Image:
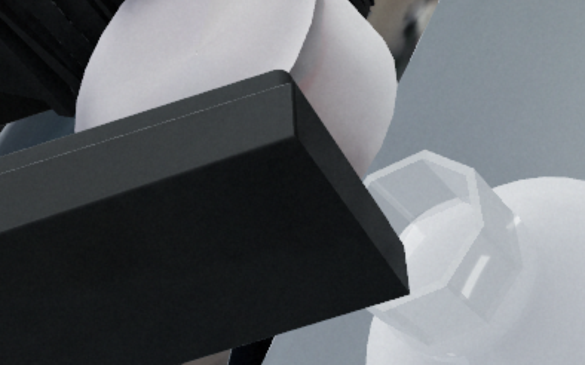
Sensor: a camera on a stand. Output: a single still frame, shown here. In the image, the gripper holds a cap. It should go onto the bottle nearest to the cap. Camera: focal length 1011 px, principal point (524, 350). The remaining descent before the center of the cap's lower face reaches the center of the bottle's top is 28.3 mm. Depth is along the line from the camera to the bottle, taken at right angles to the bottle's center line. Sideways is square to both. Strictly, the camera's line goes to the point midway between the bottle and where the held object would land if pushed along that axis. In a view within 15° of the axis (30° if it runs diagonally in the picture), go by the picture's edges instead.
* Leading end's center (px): (289, 129)
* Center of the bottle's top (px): (404, 228)
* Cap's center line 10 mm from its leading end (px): (231, 82)
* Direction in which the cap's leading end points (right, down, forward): [0.46, 0.36, 0.81]
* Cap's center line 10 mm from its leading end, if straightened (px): (235, 80)
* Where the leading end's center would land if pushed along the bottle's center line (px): (408, 237)
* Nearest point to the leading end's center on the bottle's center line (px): (286, 119)
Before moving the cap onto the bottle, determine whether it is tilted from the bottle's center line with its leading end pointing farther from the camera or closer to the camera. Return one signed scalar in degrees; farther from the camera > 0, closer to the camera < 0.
-2
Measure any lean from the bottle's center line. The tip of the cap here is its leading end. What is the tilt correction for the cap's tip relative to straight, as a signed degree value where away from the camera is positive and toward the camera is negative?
+2°
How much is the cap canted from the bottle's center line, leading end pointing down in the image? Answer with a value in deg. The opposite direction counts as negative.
-2
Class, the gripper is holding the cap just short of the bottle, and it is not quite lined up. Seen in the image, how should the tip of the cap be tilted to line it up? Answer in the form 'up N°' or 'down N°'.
down 2°
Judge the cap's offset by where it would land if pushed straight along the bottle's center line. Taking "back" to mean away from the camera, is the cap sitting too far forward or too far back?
too far forward
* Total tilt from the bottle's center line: 3 degrees
